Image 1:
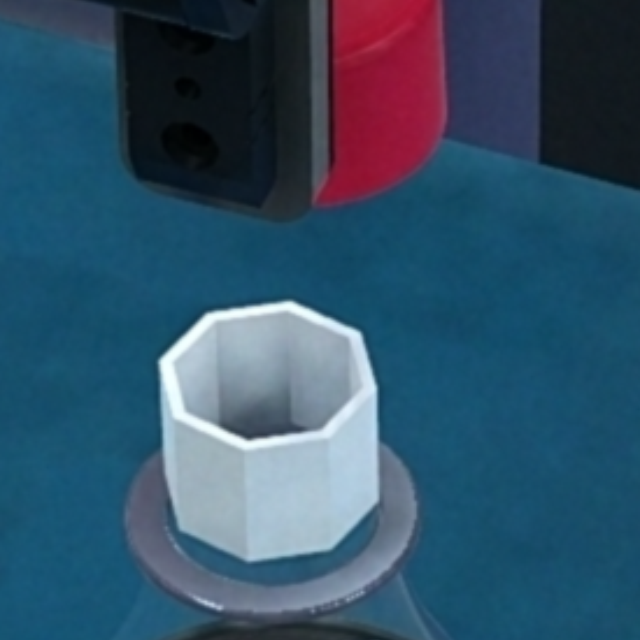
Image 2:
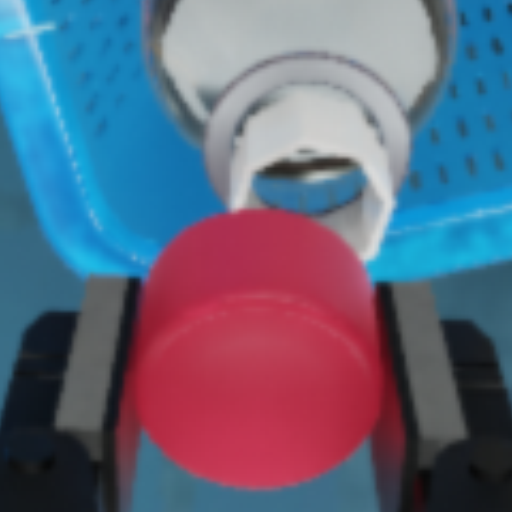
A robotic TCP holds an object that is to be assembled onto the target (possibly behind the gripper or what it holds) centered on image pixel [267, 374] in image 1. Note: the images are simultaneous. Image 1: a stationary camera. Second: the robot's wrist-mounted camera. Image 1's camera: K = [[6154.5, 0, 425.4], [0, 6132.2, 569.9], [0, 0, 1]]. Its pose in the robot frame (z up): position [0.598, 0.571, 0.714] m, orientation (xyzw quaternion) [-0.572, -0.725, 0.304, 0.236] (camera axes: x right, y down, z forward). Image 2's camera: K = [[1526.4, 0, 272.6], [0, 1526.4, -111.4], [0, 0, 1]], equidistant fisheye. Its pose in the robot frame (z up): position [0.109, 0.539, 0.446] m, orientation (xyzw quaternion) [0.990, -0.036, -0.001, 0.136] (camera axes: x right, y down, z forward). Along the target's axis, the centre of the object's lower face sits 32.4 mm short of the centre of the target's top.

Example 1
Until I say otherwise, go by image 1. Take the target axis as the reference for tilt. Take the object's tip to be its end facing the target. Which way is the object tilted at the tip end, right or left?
Right
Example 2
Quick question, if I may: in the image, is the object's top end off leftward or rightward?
It is off 2° leftward.
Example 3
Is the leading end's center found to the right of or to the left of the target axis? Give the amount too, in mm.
Right, 5 mm
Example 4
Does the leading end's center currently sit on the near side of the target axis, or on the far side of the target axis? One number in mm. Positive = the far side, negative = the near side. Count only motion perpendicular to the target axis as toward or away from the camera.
7
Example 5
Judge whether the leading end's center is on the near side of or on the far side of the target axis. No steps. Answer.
Far side
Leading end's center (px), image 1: (309, 117)
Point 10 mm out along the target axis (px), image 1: (265, 309)
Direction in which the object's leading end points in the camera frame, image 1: [0.04, 0.72, 0.69]
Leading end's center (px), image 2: (258, 307)
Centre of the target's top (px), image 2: (311, 212)
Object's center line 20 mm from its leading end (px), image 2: (257, 399)
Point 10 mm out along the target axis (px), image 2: (313, 244)
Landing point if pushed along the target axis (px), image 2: (258, 195)
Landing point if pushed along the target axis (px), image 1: (314, 334)
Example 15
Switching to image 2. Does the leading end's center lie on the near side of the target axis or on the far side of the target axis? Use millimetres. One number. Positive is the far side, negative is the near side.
-3
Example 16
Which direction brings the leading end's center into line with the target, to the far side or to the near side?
Far side
